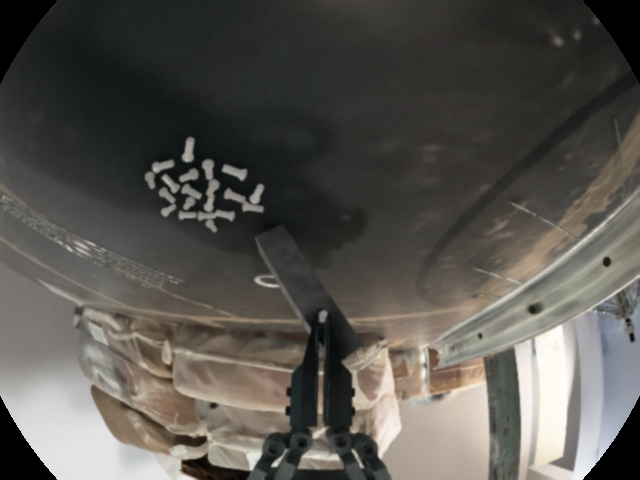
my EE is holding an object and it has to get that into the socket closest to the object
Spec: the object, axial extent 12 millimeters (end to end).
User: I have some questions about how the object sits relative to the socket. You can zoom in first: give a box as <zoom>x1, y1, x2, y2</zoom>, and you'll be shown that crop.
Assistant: <zoom>280, 260, 380, 360</zoom>
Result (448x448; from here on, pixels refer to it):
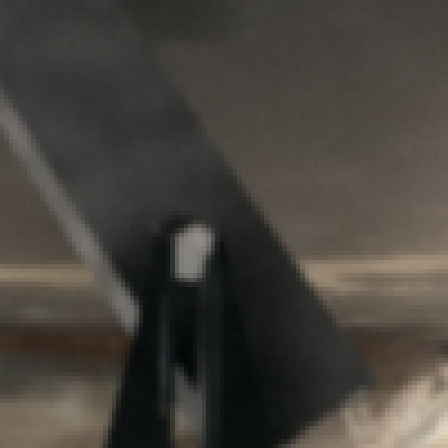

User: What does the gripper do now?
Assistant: Move the object 2.7 mm toward the top of the picture. Then guide it straight in.

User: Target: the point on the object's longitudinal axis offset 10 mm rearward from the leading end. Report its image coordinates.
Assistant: (195, 244)

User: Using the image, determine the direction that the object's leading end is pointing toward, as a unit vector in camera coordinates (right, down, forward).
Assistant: [-0.09, 0.46, 0.88]

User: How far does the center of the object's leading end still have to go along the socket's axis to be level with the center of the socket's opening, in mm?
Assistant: Hard to tell from nearly end-on: roughly 0 to 12 mm. A side view would settle it.

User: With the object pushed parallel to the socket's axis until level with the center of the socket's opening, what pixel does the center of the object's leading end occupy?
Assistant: (183, 263)

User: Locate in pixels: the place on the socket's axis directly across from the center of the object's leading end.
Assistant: (182, 237)
